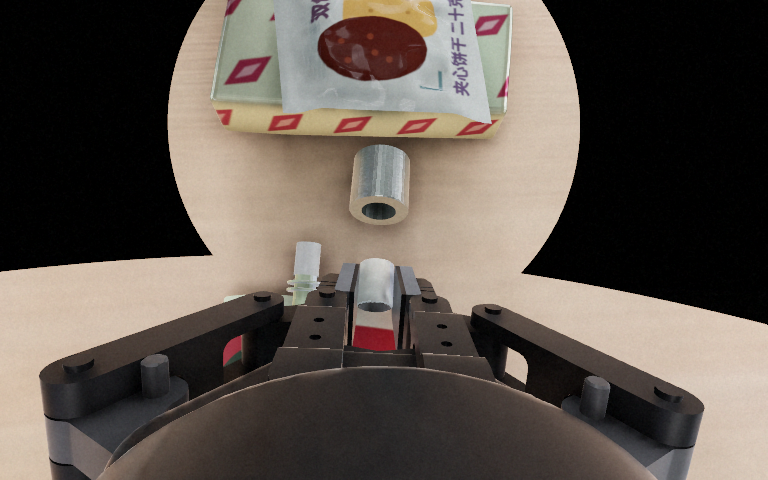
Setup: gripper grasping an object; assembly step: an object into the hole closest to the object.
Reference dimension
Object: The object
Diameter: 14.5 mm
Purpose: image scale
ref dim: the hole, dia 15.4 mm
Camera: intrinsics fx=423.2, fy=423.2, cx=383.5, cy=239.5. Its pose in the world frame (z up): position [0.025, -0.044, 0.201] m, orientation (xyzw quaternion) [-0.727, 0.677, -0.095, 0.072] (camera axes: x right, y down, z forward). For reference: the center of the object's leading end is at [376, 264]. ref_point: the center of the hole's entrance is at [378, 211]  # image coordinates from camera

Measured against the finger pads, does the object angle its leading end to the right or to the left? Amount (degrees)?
0 deg
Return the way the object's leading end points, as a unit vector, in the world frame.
[0.97, 0.01, -0.23]
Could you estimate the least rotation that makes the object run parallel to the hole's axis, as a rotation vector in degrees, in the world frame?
[0, -1, -1]
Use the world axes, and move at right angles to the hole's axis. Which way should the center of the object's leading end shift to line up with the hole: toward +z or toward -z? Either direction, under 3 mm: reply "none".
none
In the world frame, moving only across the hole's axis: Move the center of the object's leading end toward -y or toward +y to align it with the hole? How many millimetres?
1 mm +y
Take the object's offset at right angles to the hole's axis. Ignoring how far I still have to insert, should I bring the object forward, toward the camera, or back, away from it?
I should bring it back.
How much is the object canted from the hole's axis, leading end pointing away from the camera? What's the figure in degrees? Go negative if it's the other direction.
1
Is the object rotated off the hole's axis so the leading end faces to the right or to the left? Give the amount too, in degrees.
1 deg left
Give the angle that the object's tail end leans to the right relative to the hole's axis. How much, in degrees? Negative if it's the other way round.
1
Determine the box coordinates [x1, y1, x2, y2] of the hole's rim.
[361, 202, 395, 219]
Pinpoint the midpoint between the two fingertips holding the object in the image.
[376, 293]
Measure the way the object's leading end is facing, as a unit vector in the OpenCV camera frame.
[0.05, -0.89, 0.45]
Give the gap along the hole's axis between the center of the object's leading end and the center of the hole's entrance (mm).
27
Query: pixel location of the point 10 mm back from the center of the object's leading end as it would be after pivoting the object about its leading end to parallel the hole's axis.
[375, 287]
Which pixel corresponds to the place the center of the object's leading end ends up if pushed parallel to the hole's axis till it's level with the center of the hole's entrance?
[380, 209]
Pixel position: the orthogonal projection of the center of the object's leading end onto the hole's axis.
[374, 266]
